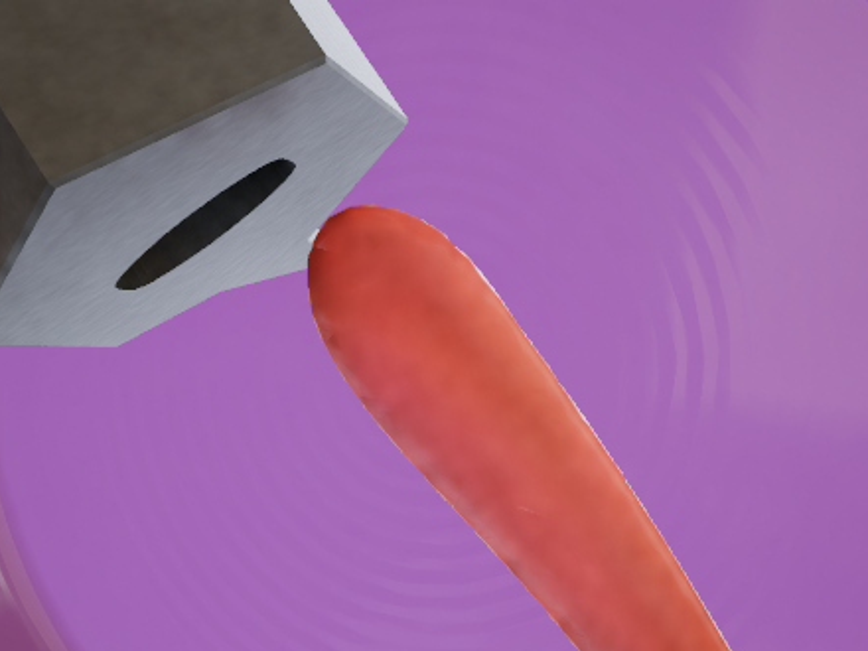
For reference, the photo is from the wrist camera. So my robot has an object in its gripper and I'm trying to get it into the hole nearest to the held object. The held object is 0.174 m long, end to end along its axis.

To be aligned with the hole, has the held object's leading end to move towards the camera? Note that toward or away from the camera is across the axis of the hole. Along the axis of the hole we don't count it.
No

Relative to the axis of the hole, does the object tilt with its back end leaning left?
No

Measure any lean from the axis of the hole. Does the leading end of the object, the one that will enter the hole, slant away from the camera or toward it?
toward

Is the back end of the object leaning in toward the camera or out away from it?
away
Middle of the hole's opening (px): [205, 226]
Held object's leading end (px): [332, 214]
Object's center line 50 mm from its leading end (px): [599, 597]
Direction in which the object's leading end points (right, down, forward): [-0.57, -0.82, -0.01]
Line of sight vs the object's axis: 78°
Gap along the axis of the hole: 8.7 mm
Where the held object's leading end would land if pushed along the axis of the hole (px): [289, 149]
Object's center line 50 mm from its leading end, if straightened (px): [596, 611]
